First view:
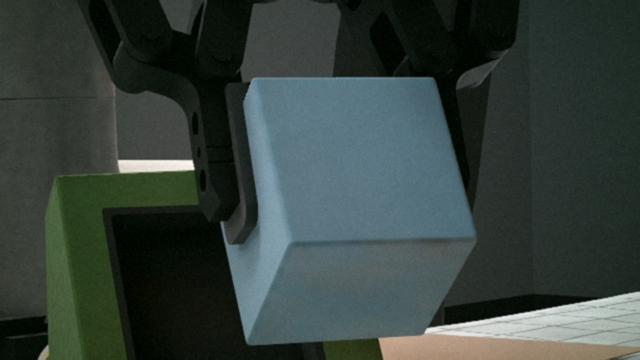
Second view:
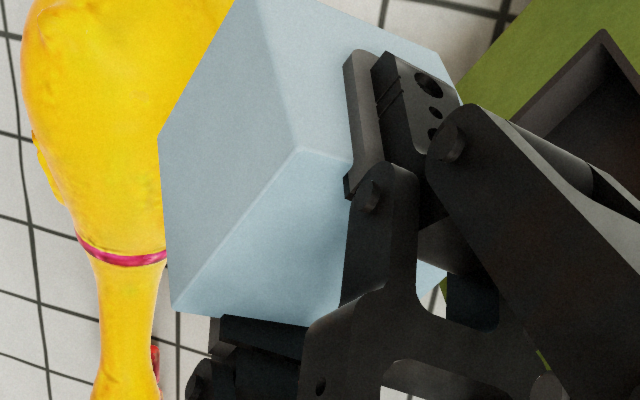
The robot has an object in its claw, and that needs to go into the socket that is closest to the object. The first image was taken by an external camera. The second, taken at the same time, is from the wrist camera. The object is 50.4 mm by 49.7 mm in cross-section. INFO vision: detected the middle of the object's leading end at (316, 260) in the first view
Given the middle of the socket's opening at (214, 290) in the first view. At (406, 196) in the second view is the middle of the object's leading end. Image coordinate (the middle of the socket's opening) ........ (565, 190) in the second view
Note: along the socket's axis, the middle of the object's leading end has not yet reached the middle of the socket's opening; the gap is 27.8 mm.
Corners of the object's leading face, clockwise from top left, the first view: (211, 184), (383, 178), (424, 337), (244, 349)
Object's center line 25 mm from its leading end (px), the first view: (339, 210)
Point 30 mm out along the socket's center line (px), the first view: (235, 236)
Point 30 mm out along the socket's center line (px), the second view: (471, 156)
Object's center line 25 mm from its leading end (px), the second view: (317, 171)
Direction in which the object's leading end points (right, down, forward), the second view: [0.82, 0.21, 0.53]
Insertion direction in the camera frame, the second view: [0.82, 0.23, 0.52]
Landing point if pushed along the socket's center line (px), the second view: (491, 222)
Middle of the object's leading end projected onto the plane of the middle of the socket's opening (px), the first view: (293, 309)

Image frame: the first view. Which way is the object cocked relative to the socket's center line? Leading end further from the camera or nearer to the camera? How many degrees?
1 degree nearer

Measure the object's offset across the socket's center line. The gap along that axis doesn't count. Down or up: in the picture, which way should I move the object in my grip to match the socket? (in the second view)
up
